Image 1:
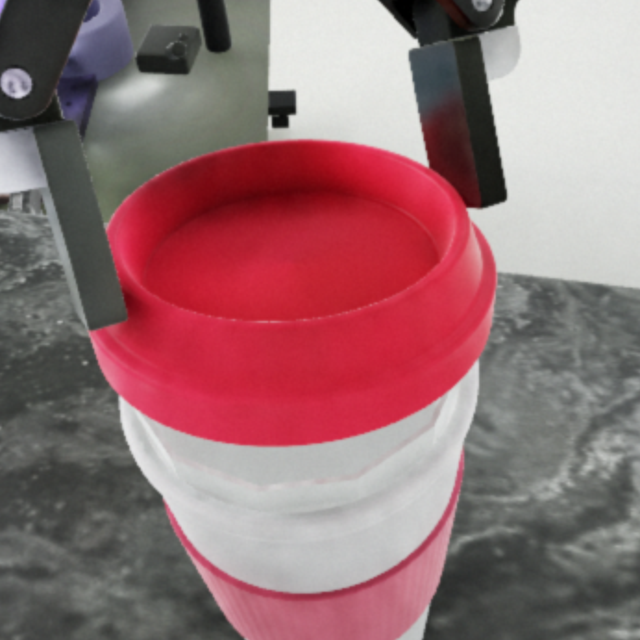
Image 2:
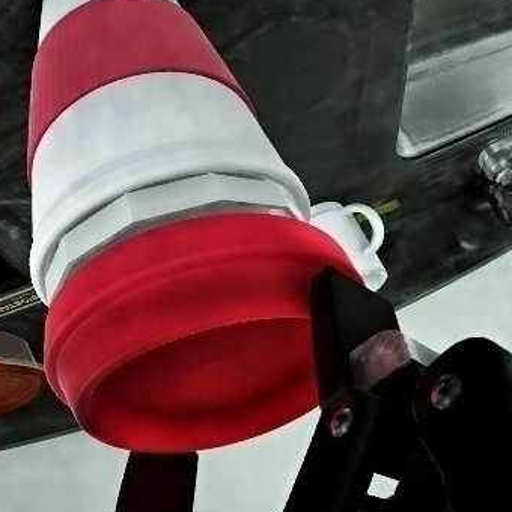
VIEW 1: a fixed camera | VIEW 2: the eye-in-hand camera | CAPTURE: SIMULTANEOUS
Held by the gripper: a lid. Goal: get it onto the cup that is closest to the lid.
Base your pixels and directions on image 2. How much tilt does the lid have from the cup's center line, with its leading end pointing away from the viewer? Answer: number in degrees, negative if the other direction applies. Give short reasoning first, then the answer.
If it were straight, the lid would be seen about 69° from end-on
It's seen about 58° from end-on
Its back end leans 69 - 58 = 11° toward the viewer, so its leading end points away from the viewer
=> 11
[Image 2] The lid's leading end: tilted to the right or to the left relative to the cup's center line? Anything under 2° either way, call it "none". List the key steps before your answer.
Leading end at (205, 329)
20 mm back along its center line: (223, 389)
If it were straight, that would be at (228, 392)
The difference has a component of 3.7 px to the left
At about 3.75 px/mm, that's 3.7 / 3.75 = 1.0 mm
Its back end leans asin(1.0 / 20) = 3° that way, so its leading end points to the right
=> right
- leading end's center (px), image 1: (297, 302)
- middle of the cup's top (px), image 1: (297, 340)
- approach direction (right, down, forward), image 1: [0.01, 0.69, 0.72]
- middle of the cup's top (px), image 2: (186, 287)
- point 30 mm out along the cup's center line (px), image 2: (218, 379)
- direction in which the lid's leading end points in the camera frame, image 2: [-0.28, -0.60, 0.74]
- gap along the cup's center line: 14.5 mm
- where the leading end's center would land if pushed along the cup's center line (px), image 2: (190, 286)
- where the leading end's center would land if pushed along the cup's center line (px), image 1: (302, 342)
